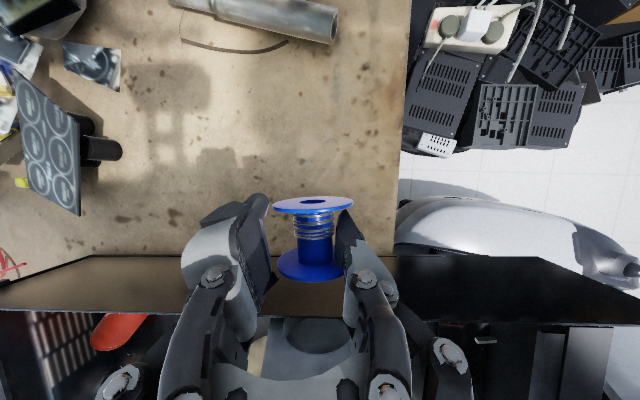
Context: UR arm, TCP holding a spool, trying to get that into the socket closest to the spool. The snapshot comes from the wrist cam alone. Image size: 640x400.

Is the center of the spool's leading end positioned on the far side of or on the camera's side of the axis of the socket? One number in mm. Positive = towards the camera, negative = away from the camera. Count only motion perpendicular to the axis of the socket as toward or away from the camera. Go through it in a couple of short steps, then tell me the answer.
Leading end at [315, 260], socket at [318, 320]
Gap along the axis ≈ 49.4 mm
Pushed straight in, it lands at [319, 331]
Its miss has a component of 10.4 px towards the camera
Scale that way ≈ 1.14 px/mm
Offset = 10.4 / 1.14 = 9.1 mm
Answer: +9.1
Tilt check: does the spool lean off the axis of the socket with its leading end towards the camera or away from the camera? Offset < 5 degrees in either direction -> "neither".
neither
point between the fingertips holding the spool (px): [304, 221]
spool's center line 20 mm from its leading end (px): [314, 230]
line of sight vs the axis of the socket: 50 degrees
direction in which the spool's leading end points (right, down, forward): [0.05, 0.99, 0.15]
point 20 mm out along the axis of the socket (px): [317, 295]
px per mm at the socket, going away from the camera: 1.1
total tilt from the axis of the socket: 1 degree
